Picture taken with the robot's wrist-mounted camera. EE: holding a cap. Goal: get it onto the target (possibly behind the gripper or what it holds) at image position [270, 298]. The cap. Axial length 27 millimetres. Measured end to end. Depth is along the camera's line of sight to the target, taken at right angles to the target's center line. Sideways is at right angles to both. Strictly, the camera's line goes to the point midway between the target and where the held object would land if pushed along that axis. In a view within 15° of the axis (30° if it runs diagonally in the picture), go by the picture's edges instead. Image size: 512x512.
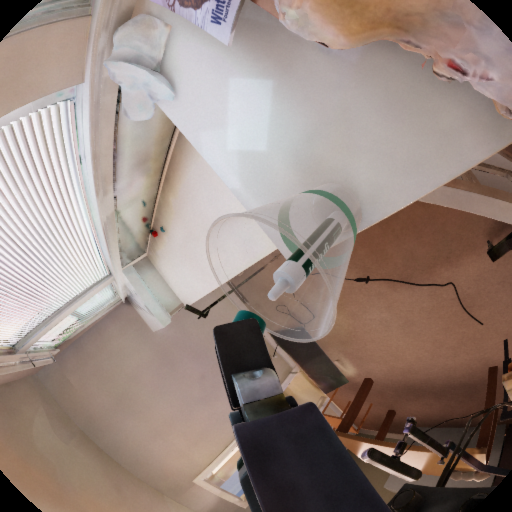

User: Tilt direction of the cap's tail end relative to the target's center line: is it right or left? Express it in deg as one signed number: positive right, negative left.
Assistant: 18
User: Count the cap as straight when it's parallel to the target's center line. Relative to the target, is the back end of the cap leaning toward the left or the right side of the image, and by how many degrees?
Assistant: Toward the right side, 18 degrees
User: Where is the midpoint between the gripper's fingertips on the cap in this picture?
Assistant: x=234, y=334
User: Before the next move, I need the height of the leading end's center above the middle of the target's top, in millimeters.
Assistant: 19
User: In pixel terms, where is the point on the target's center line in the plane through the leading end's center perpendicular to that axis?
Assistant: x=250, y=320
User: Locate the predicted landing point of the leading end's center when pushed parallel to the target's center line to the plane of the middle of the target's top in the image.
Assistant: x=272, y=297
